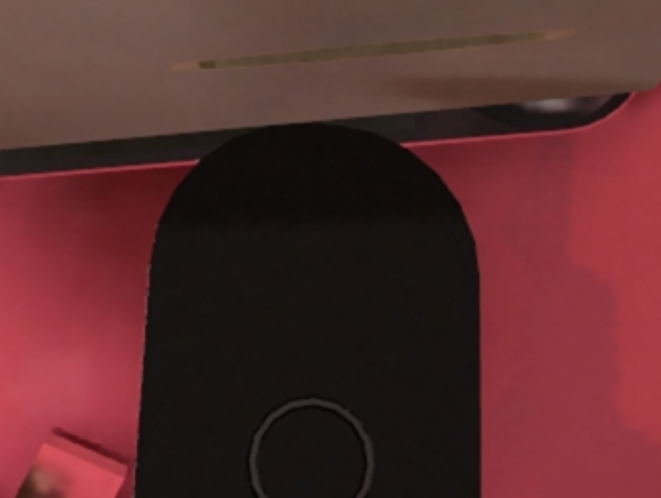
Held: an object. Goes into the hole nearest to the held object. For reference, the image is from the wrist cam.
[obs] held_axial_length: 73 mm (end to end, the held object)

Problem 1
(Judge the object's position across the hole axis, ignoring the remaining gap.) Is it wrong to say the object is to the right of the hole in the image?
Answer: Yes
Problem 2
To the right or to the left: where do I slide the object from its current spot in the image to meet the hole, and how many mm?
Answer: To the right, 3.3 mm
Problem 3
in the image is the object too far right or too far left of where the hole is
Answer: too far left
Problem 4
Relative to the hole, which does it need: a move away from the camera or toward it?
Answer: toward
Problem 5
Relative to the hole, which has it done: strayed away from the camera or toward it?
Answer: away
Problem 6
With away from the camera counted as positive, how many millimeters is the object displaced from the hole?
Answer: 1.9 mm
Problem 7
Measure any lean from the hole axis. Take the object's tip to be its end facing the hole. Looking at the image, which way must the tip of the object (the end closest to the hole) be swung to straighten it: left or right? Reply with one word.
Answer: left
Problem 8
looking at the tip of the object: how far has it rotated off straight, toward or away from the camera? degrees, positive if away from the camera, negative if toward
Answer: +6°
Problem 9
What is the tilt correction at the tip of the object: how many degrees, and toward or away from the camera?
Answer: 6° toward the camera
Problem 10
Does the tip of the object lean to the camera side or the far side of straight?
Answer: It leans to the far side, by 6°.
